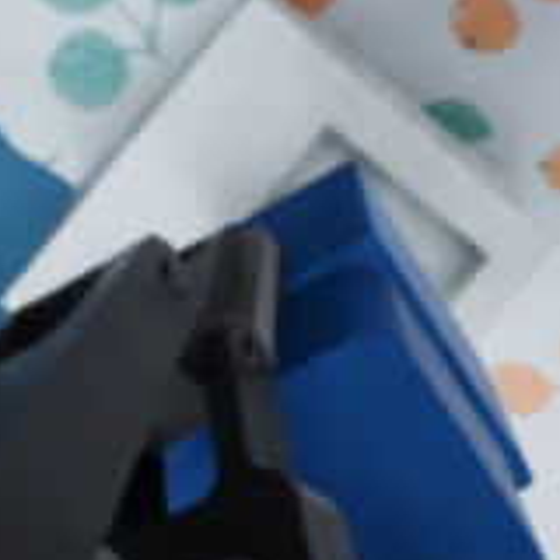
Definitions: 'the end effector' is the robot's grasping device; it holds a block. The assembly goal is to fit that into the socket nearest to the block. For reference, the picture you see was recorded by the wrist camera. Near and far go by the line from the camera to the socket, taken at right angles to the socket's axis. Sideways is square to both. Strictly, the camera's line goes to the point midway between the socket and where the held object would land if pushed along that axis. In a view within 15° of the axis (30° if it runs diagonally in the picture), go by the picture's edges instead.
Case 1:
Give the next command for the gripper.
Swing the block's rear end 9° right and 8° toward the camera, pivoting on its leading end. Turn it 18° counterclockwise, as seen from its rear end. Shift the block 0.0140 m right and 0.0075 m away from the camera. Then slide it straight in.
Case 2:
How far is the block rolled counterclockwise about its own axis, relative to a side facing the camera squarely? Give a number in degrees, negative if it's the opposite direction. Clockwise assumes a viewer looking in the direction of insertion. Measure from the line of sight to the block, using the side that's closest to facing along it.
28
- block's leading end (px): (304, 326)
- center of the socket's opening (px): (340, 274)
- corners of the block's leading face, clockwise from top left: (121, 287), (352, 155), (484, 364), (263, 476)
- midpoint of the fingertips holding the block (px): (318, 391)
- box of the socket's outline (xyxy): [185, 121, 491, 423]
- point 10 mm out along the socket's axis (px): (347, 287)
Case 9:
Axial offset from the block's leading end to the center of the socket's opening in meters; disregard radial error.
Unclear at this size: probably 0.0300 to 0.0540 m. A closer look would settle it.
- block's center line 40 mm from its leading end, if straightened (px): (334, 414)
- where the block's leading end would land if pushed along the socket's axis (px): (286, 272)
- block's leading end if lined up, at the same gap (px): (370, 329)
